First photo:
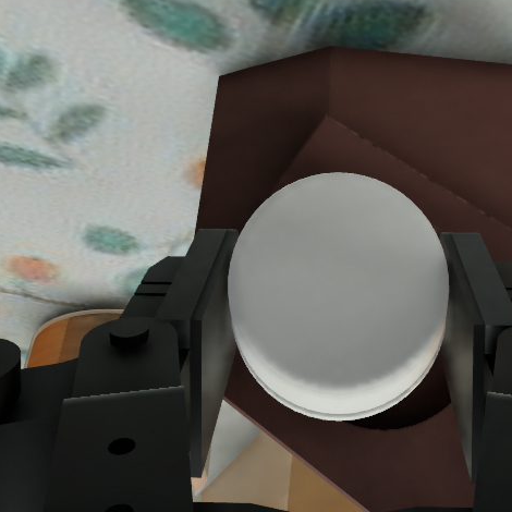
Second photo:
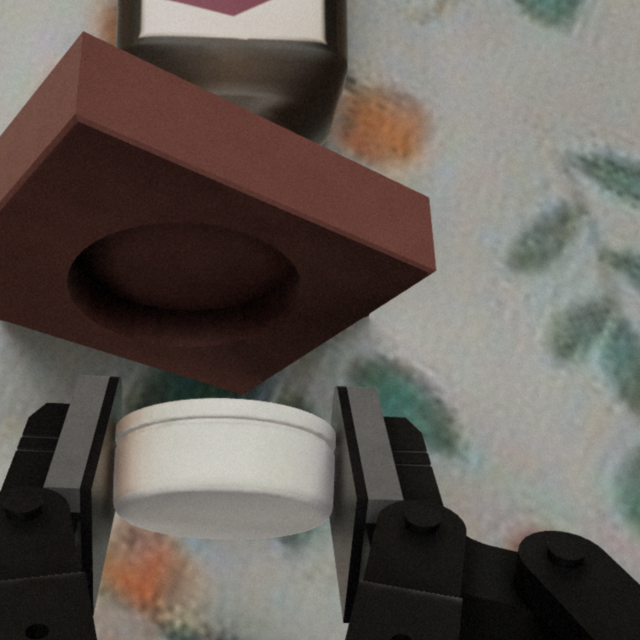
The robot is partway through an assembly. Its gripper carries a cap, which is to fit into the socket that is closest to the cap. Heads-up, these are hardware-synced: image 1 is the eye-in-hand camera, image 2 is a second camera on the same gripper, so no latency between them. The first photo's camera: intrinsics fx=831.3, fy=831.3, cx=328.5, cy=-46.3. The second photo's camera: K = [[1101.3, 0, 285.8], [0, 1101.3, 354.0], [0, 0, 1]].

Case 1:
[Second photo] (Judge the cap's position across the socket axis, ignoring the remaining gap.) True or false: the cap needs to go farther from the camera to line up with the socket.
True
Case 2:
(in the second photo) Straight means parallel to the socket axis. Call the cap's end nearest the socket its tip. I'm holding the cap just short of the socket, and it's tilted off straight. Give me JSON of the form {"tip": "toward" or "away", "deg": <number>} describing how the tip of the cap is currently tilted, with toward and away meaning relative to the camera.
{"tip": "toward", "deg": 7}
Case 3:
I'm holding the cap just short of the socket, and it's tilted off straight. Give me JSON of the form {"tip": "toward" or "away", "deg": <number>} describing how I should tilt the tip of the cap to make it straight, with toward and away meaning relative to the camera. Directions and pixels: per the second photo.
{"tip": "away", "deg": 7}
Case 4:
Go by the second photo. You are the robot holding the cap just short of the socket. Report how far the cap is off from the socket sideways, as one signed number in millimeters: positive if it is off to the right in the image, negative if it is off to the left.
+7.7 mm
